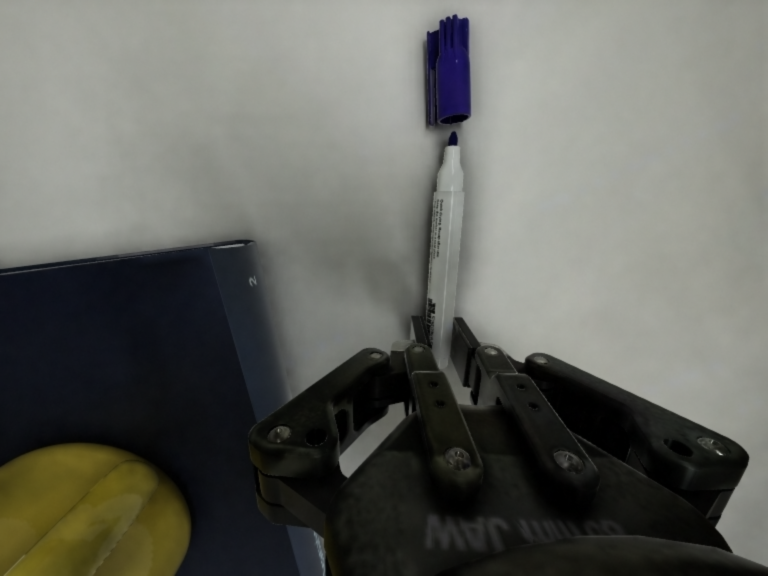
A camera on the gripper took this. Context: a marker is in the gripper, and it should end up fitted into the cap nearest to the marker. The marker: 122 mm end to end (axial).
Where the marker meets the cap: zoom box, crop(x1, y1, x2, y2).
crop(400, 100, 500, 200)
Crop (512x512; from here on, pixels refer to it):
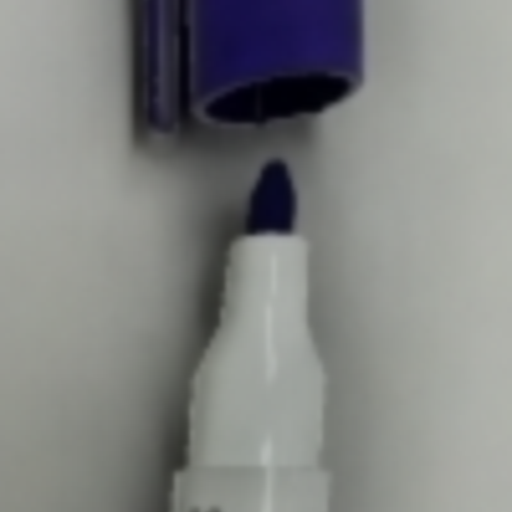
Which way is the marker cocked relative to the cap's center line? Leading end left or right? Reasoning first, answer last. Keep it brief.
Leading end at (275, 159)
30 mm back along its center line: (250, 490)
If it were straight, that would be at (284, 491)
The difference has a component of 33.7 px left
At about 10.44 px/mm, that's 33.7 / 10.44 = 3.2 mm
Its rear end leans asin(3.2 / 30) = 6° that way, so its leading end points right
Final answer: right
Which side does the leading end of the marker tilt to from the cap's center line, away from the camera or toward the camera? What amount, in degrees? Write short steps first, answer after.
If it were straight, the marker would be seen about 77° from end-on
It's seen about 72° from end-on
Its rear end leans 77 - 72 = 5° toward the camera, so its leading end points away from the camera
Final answer: away, 5°
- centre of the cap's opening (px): (277, 99)
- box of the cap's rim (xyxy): [205, 73, 350, 122]
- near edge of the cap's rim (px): (276, 76)
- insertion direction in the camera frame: [-0.09, -0.97, -0.24]
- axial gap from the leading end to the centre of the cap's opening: 5.0 mm
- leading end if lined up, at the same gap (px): (278, 158)
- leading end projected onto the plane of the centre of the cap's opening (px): (274, 100)
